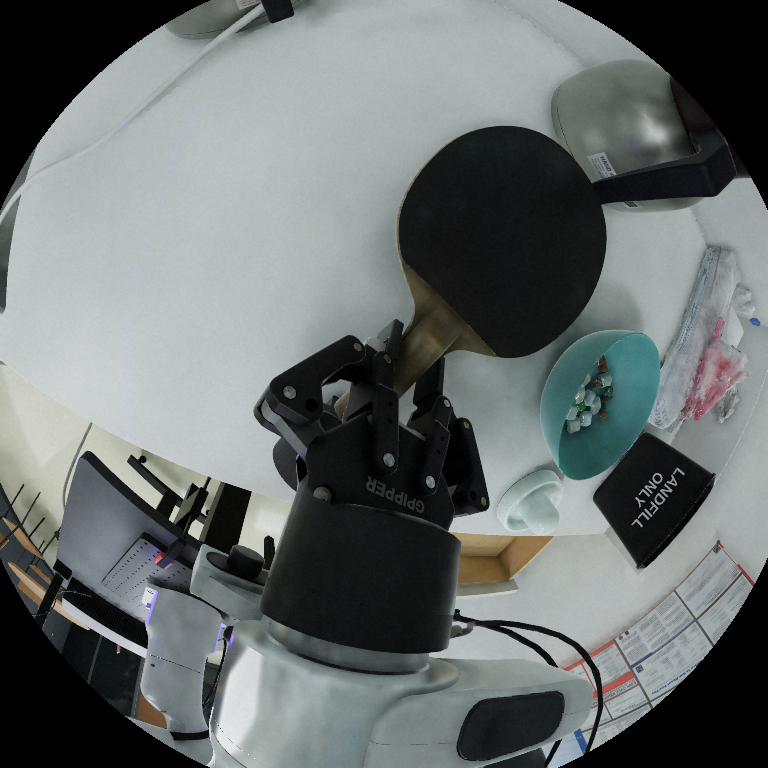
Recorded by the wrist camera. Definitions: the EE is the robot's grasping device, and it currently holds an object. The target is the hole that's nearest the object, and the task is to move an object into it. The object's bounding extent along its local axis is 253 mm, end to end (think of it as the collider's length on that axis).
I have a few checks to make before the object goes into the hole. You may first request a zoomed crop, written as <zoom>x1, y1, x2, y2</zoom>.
<zoom>270, 280, 470, 480</zoom>
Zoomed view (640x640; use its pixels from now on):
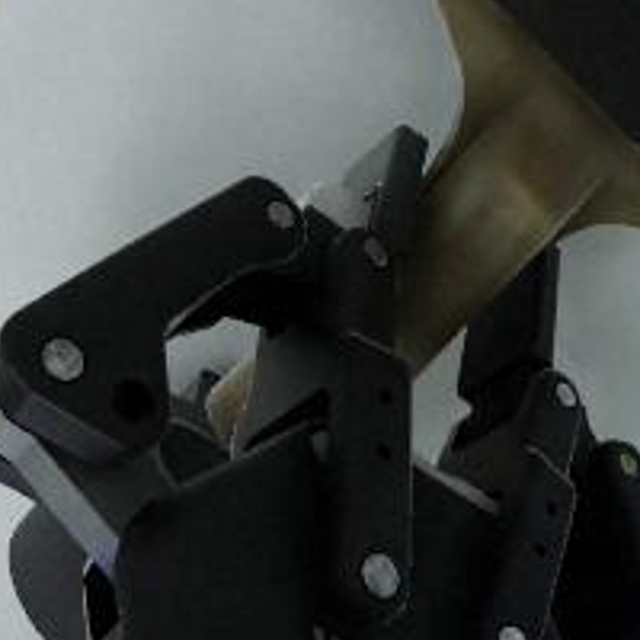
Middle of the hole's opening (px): (227, 486)
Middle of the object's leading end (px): (262, 445)
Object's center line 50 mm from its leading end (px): (415, 282)
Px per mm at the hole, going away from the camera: 1.9
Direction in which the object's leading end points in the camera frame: [-0.66, 0.71, 0.26]
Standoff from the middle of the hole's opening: 9.7 mm
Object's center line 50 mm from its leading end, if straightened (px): (417, 281)
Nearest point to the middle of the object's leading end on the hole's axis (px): (255, 455)
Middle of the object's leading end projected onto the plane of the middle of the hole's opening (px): (234, 475)
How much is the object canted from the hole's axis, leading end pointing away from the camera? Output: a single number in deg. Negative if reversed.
+4
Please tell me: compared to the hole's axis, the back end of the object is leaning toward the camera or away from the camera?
Toward
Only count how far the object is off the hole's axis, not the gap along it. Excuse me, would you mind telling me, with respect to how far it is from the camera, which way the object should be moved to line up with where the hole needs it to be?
Nearer the camera
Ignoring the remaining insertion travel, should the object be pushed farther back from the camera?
No.
